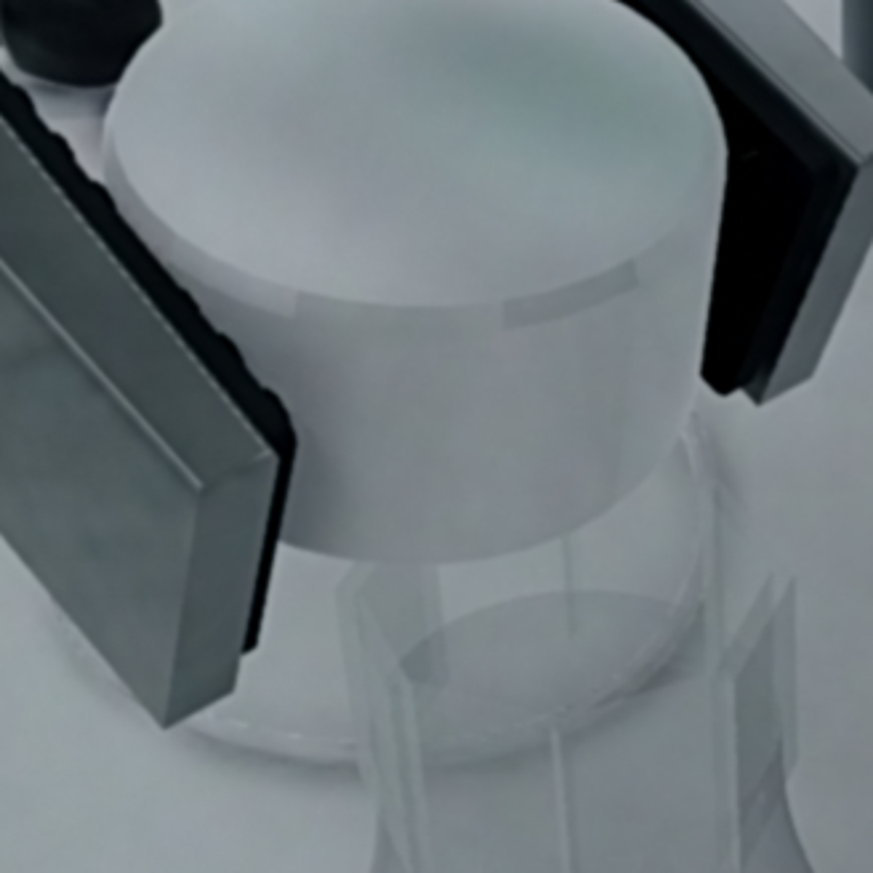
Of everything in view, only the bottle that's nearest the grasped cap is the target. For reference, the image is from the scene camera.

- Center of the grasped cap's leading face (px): (406, 373)
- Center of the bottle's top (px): (561, 577)
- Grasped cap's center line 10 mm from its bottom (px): (411, 238)
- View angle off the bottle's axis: 51.6 deg
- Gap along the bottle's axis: 15.9 mm
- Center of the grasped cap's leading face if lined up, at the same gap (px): (544, 361)
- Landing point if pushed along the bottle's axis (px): (431, 589)
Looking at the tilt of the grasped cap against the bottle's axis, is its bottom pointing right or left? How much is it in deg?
6.6 deg left
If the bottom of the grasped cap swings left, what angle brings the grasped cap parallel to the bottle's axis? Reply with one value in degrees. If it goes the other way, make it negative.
-6.6
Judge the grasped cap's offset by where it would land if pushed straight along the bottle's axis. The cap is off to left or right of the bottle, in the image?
Left
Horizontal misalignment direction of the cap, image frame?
left
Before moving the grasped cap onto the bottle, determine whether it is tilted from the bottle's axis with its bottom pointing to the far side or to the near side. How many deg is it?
8.1 deg to the far side
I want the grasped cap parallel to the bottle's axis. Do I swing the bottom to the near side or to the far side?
Near side
